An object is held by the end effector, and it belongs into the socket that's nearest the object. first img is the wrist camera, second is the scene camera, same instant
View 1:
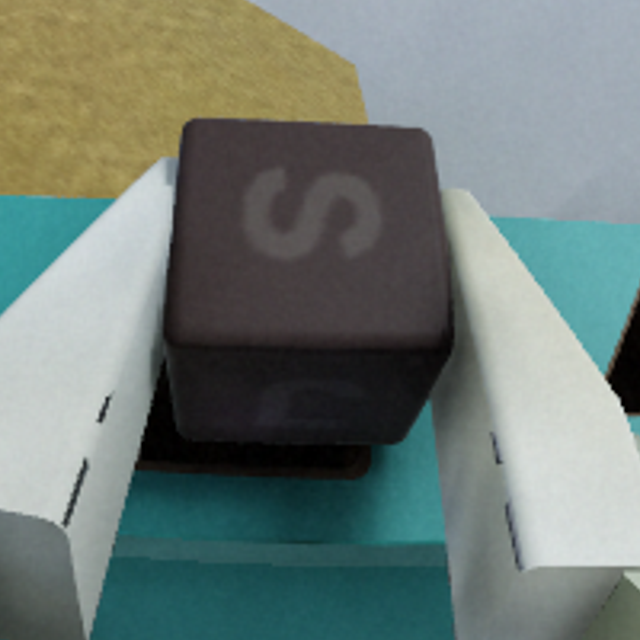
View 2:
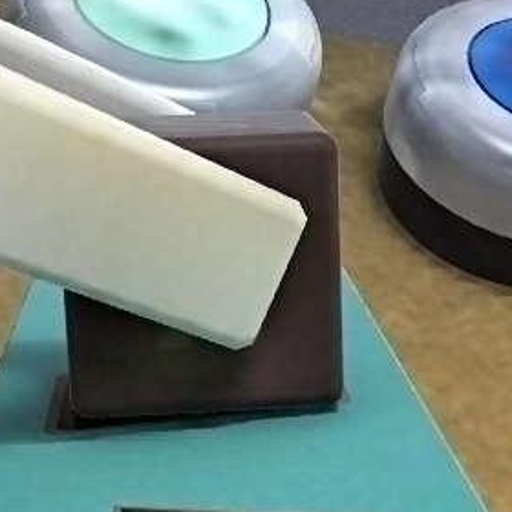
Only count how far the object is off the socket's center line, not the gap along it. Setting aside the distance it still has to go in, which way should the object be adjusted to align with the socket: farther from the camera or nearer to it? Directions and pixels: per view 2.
Farther

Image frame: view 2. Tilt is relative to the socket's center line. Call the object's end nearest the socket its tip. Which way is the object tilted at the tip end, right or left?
Left

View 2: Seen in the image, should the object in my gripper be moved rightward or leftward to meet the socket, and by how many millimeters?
Leftward, 1.1 mm

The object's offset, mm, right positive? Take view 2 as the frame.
1.1 mm

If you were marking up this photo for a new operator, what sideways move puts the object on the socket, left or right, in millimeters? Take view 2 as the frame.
Left, 1.1 mm
